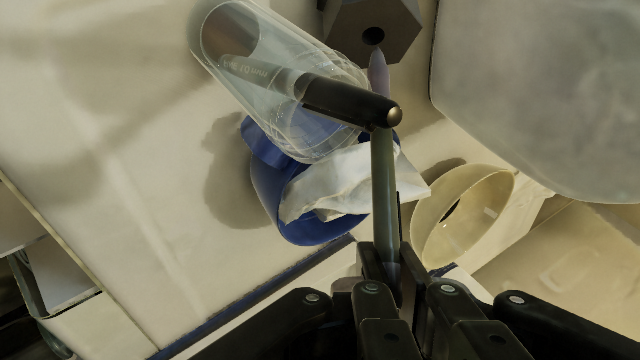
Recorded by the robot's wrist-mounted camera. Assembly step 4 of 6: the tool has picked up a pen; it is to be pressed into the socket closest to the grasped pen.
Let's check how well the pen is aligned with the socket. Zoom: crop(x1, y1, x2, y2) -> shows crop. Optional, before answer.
crop(300, 0, 450, 150)
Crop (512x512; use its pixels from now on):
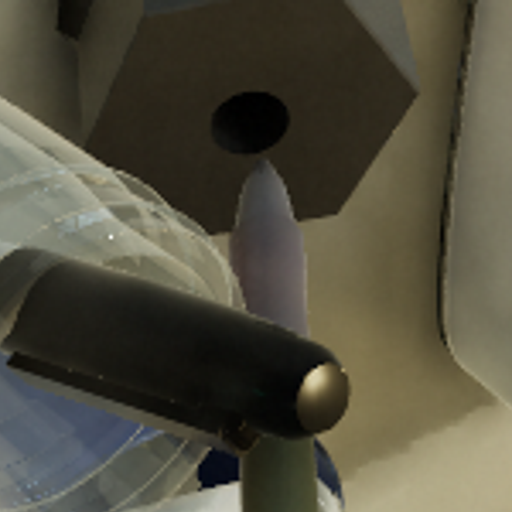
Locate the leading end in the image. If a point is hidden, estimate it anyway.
(262, 165)
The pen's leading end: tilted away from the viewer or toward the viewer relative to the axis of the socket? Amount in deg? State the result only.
0°
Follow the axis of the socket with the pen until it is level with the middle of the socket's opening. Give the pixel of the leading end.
(251, 88)
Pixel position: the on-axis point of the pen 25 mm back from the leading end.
(268, 291)
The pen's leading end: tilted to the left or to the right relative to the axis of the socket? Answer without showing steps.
Right
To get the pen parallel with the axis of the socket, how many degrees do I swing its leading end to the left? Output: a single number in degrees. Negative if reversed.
4
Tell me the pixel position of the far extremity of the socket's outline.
(253, 154)
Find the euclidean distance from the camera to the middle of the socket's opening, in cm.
24.0 cm
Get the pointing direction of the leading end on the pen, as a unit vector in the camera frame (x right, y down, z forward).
[0.03, -0.88, 0.48]
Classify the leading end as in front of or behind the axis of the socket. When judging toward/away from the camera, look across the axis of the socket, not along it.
In front
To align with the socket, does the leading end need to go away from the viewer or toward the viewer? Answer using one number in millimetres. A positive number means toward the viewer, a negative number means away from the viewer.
-6.8
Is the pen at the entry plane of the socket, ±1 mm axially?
No
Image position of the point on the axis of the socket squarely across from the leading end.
(259, 199)
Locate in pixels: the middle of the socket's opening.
(249, 123)
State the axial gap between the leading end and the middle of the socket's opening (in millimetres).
17.1
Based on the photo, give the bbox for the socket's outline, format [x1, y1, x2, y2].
[209, 91, 288, 154]
